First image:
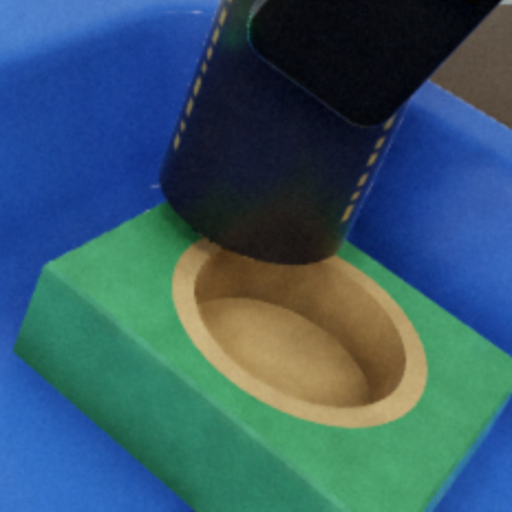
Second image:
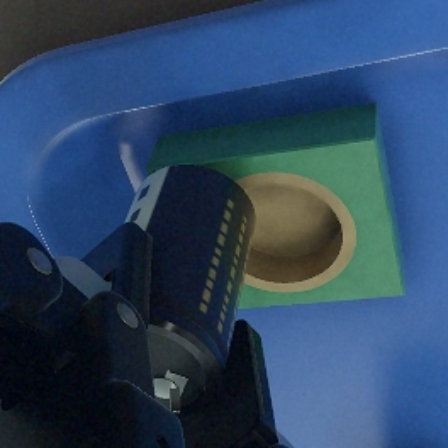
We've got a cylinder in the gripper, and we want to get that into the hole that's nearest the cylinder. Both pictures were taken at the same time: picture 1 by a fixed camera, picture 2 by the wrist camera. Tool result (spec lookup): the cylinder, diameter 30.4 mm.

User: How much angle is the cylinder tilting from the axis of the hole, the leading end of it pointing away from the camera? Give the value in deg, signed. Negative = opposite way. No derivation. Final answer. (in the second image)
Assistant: -1
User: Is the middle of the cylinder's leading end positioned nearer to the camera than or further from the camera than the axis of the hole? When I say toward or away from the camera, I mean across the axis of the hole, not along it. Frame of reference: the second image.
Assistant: nearer
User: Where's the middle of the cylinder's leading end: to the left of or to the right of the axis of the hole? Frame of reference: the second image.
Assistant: left
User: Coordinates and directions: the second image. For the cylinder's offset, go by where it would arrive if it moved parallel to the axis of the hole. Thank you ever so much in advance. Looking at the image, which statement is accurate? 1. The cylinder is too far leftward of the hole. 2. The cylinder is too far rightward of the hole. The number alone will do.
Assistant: 1
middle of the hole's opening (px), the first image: (301, 319)
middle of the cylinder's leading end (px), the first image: (251, 202)
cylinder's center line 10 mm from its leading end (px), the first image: (273, 150)
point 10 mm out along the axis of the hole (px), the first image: (328, 264)
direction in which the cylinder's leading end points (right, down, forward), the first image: [-0.32, 0.85, 0.42]
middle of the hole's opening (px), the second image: (278, 235)
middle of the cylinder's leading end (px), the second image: (194, 213)
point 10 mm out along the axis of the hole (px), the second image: (274, 261)
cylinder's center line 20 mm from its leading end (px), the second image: (178, 266)
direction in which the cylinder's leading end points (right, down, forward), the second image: [0.21, -0.59, 0.78]
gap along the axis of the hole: 3 mm
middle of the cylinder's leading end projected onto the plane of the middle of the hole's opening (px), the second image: (197, 205)
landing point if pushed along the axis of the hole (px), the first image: (244, 218)
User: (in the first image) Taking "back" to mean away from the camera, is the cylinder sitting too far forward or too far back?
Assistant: too far back
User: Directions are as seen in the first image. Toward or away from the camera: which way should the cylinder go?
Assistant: Toward the camera
